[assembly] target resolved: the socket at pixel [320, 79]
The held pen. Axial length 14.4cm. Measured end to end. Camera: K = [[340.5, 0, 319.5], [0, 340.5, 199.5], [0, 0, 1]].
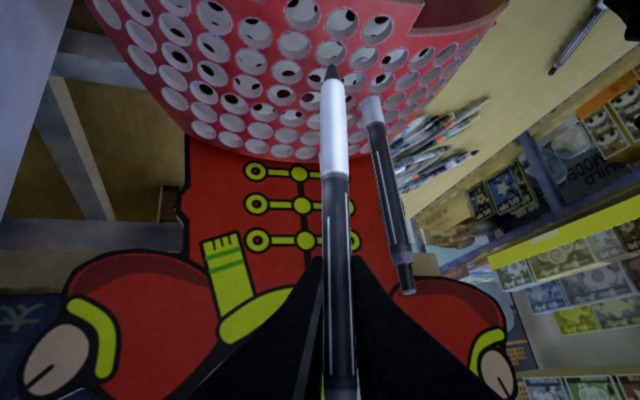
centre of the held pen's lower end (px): (331, 66)
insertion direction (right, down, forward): [-0.11, -0.89, 0.45]
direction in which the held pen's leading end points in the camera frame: [0.00, -0.90, 0.43]
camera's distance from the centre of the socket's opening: 17.2 cm
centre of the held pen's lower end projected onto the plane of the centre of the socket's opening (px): (331, 61)

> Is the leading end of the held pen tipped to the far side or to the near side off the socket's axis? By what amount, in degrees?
near side, 1 deg

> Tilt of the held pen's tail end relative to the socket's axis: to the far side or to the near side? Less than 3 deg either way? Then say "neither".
neither

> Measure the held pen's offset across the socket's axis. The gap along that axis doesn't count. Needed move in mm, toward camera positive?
-9 mm

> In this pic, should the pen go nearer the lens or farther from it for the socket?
Farther

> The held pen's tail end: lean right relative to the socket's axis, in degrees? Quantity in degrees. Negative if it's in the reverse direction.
-6

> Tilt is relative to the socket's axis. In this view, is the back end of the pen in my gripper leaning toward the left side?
Yes
